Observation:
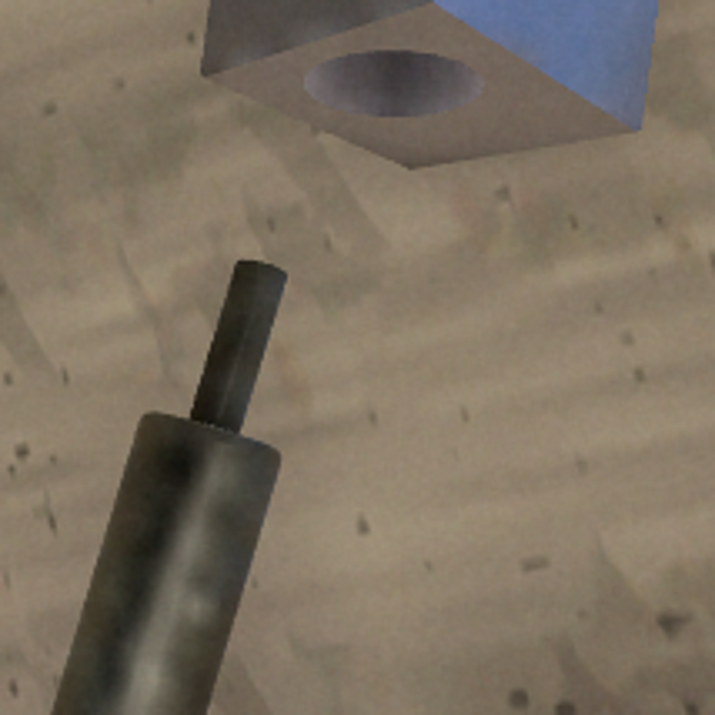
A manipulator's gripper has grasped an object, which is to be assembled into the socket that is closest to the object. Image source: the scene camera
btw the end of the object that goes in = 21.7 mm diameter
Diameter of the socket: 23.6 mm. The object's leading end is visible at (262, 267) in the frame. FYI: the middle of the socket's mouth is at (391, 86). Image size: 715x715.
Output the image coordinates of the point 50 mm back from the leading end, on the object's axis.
(165, 589)

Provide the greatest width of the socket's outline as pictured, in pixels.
178 px

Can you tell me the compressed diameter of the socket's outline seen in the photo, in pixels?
66 px

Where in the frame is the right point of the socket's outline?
(482, 91)

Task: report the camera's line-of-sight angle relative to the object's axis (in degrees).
77°

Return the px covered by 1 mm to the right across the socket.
7.5

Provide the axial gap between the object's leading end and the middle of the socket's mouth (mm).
25 mm

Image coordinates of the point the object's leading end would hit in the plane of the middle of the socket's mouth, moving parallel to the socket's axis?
(284, 99)

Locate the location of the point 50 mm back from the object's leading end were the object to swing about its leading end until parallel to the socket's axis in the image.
(218, 600)

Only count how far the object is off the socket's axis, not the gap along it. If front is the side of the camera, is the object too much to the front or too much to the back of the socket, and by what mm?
Too much to the back, 7 mm.

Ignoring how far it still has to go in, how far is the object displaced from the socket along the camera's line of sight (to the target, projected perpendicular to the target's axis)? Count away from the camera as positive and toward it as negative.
+7 mm

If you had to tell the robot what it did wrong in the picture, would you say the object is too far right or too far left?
I'd say it's too far left.

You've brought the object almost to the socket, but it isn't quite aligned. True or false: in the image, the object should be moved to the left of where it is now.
False

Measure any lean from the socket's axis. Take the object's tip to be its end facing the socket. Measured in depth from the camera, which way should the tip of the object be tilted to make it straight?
Toward the camera

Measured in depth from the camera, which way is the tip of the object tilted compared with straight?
Away from the camera

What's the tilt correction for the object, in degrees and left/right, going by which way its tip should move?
9° left

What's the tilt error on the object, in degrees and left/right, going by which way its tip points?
9° right
